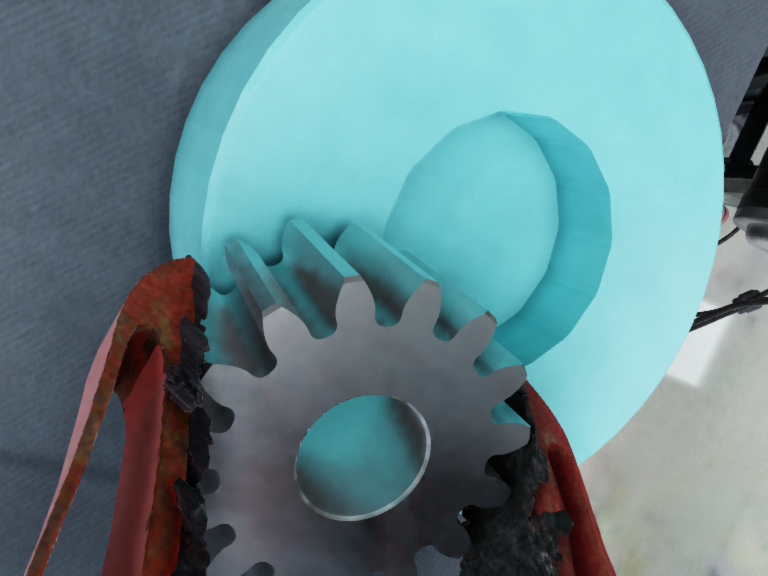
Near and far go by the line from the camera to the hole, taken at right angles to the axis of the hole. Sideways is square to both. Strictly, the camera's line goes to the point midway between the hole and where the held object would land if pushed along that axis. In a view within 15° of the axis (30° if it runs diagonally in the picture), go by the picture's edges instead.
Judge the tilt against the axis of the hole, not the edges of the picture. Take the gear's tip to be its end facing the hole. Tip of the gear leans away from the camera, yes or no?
Yes
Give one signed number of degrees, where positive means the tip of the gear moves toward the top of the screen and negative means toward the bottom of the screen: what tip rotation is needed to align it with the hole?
-4.7
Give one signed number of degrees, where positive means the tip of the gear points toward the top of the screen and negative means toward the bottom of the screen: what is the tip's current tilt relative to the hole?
4.7
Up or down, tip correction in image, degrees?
Down 4.7°
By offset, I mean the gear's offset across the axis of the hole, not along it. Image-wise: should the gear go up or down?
Up
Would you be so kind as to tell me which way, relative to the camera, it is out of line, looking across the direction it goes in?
Toward the camera
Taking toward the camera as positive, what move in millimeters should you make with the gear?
-22.5 mm
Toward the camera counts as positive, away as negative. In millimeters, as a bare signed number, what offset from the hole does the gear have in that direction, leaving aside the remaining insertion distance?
22.5
